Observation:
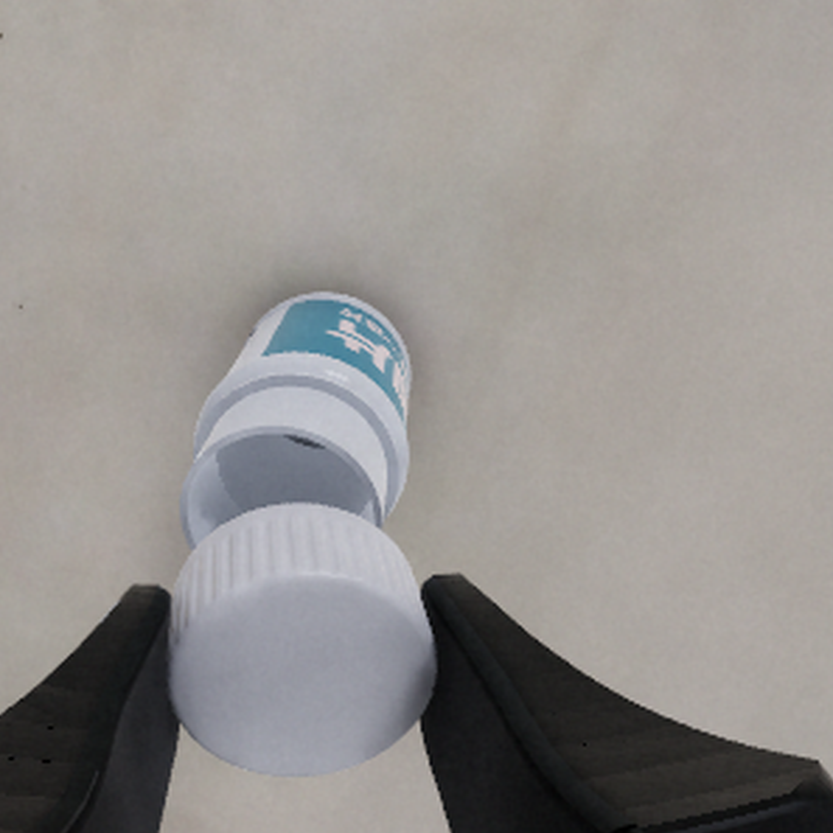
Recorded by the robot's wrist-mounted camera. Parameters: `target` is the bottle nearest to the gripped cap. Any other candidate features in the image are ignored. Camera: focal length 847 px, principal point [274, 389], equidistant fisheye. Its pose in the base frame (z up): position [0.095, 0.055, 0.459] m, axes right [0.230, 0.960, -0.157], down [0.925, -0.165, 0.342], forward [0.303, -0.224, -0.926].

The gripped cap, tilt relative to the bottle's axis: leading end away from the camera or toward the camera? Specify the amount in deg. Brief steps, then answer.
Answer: Leading end at [294, 609]
10 mm back along its center line: [299, 650]
If it were straight, that would be at [284, 650]
The difference has a component of 3.0 px toward the camera
At about 5.68 px/mm, that's 3.0 / 5.68 = 0.5 mm
Its rear end leans asin(0.5 / 10) = 3° that way, so its leading end points away from the camera
Answer: away, 3°

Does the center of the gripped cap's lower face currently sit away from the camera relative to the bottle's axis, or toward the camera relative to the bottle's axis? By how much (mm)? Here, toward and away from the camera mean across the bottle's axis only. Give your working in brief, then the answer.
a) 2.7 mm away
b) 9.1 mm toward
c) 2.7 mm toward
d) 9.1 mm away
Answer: Leading end at [294, 609], bottle at [279, 520]
Gap along the axis ≈ 8.2 mm
Pushed straight on, it lands at [301, 579]
Its miss has a component of 50.4 px away from the camera
Scale that way ≈ 5.56 px/mm
Offset = 50.4 / 5.56 = 9.1 mm
Answer: d

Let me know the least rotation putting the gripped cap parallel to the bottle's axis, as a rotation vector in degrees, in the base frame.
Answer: [11, -2, 0]

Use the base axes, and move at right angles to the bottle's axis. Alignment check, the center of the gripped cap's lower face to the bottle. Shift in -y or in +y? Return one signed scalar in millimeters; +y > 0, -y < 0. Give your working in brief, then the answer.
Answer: Move right ≈ -5.6 mm, along [0.44, 0.90, 0.00]
Move away from the camera ≈ -9.1 mm, along [0.90, -0.44, 0.00]
y: -5.6 × 0.9 + -9.1 × -0.44 = -1.0 mm
Answer: -1.0

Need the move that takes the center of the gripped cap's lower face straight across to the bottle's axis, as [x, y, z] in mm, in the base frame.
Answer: [-10.6, -1.1, 0.0]

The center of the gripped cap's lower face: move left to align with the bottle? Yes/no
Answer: yes

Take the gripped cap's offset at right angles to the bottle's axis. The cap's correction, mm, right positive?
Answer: -5.6 mm

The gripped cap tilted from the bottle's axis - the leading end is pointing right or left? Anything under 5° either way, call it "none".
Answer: left

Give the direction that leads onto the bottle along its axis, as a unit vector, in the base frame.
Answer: [0.00, 0.00, -1.00]

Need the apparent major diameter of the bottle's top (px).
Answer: 206 px

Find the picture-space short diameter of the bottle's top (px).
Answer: 177 px

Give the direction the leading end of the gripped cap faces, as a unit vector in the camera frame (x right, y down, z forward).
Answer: [-0.05, -0.34, 0.94]
